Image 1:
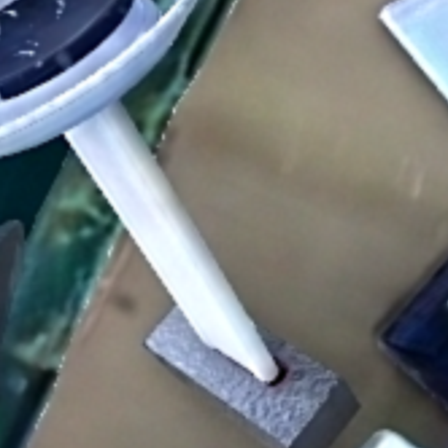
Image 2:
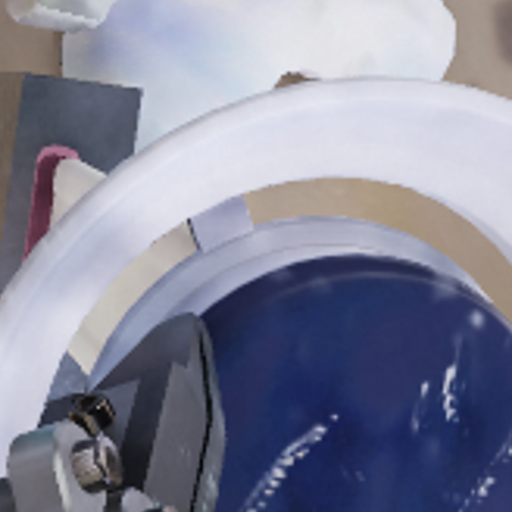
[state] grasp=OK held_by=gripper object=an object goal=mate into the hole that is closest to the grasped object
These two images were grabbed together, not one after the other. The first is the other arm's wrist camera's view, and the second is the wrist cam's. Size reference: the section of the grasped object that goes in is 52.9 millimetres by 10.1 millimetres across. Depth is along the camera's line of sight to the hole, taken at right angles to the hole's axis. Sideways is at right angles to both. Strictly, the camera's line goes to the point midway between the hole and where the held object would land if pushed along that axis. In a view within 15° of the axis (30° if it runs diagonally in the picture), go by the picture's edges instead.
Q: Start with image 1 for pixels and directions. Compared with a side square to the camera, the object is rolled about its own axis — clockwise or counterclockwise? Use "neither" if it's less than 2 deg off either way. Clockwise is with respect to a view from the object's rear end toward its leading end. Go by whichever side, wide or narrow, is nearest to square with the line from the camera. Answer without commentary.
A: Counterclockwise
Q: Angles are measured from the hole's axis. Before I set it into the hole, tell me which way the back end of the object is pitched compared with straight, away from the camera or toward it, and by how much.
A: Away from the camera by 5°
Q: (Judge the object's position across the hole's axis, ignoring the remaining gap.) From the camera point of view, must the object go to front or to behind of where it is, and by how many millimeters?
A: To behind, 2 mm
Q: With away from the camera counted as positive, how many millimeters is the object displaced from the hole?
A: -2 mm
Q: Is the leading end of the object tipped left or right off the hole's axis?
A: Left
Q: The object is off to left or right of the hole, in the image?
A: Left
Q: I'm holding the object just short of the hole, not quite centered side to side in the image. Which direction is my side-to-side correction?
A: Rightward.
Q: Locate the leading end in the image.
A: [239, 354]
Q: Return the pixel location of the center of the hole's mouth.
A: [244, 352]
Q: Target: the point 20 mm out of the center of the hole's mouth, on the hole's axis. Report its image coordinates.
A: [228, 333]
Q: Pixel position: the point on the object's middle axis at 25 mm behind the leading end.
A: [220, 324]
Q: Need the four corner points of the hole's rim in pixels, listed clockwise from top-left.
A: [215, 318], [292, 368], [275, 389], [198, 338]
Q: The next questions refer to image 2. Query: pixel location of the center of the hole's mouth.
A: [48, 238]
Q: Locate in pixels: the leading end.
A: [59, 237]
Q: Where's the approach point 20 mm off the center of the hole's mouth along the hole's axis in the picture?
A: [69, 247]
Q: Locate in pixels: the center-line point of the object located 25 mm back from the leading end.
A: [78, 254]
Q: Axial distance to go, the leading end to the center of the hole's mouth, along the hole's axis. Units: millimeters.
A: 3 mm
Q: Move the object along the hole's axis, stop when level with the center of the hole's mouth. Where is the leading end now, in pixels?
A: [56, 236]
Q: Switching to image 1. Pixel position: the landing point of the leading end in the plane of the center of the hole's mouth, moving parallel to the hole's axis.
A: [242, 357]
